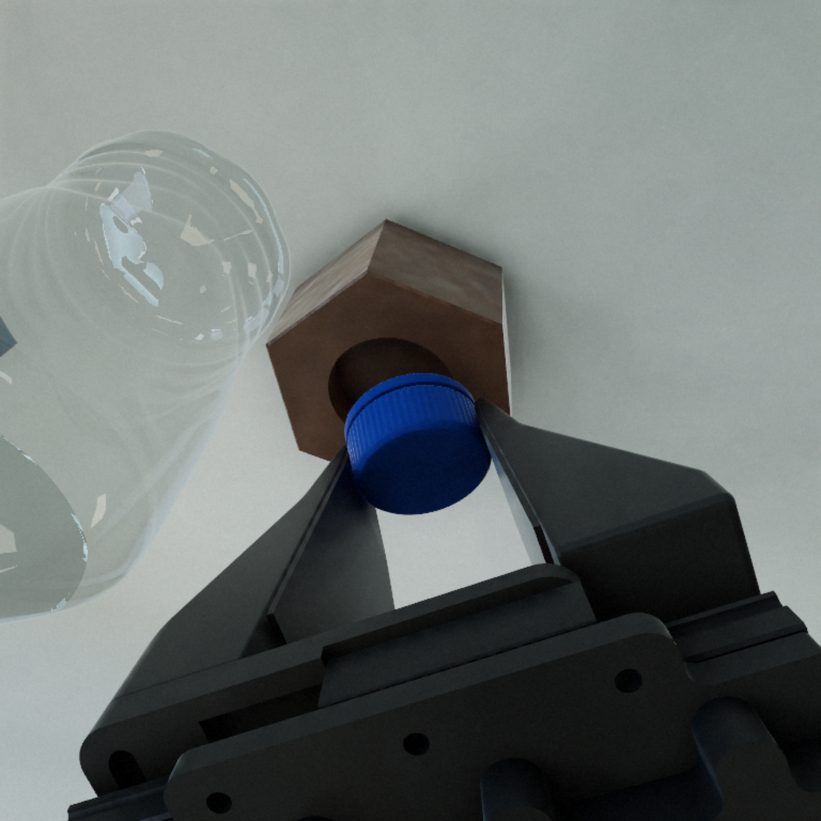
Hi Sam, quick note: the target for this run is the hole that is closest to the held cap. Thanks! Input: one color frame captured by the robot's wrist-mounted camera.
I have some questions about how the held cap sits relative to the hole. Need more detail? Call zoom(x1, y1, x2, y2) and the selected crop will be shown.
zoom(250, 200, 600, 550)
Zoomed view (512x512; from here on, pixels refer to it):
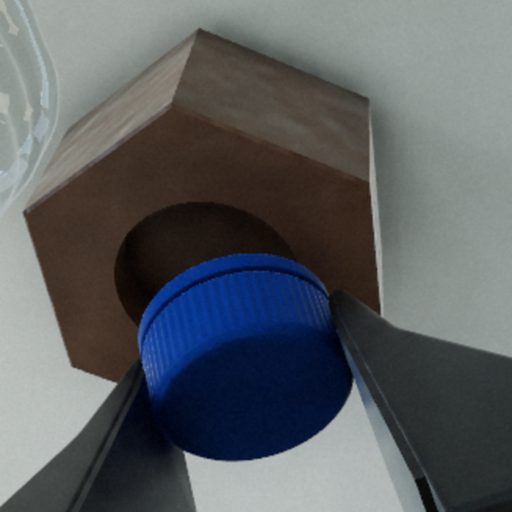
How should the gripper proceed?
Swing the held cap's rear end 18.4 degrees left and 5.7 degrees towards the camera, pivoting on its leading end. Shift the held cap 6 mm left and 2 mm away from the camera. Then push it straight in.
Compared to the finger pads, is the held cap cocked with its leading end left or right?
Left
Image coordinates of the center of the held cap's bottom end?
[235, 327]
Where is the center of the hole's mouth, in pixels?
[207, 284]
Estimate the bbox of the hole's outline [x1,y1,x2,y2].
[114, 202, 301, 357]
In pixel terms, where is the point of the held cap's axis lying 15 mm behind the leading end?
[255, 400]
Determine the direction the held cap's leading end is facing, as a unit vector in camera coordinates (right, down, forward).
[-0.19, -0.69, 0.70]
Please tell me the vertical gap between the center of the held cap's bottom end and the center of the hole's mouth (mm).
13 mm
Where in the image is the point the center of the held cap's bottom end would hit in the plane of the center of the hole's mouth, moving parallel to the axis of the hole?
[243, 281]
